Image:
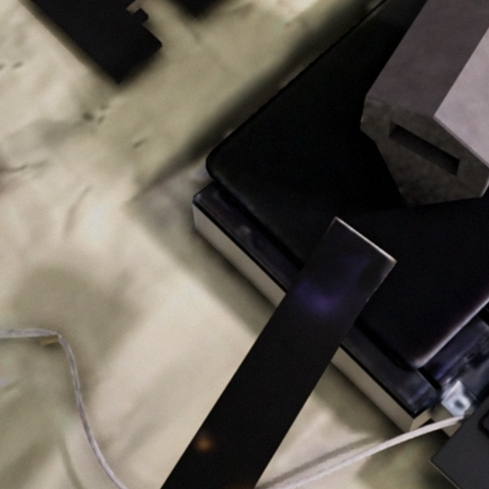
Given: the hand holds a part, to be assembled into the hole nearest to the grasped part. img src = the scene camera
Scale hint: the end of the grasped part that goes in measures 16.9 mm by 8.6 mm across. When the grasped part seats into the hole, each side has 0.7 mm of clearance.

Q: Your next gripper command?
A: Turn the part 8° anticlockwise, as seen from its tail end. Then guide it straight in.
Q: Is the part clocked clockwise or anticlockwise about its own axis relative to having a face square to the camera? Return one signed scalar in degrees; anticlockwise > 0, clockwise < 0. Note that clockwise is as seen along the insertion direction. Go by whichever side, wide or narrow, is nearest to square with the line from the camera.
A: -2
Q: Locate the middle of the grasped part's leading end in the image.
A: x=364, y=241
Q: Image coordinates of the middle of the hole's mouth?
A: x=423, y=148
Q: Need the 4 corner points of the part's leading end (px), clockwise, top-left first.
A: x=335, y=216, x=400, y=258, x=393, y=266, x=329, y=225
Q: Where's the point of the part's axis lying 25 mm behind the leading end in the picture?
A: x=305, y=336
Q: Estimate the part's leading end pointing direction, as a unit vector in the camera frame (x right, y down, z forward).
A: [0.51, -0.79, 0.34]
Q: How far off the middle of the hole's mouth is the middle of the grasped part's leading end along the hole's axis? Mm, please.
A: 26.1 mm
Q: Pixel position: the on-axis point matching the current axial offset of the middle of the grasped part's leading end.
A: x=365, y=242
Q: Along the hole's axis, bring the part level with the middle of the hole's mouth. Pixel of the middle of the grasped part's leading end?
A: x=423, y=147
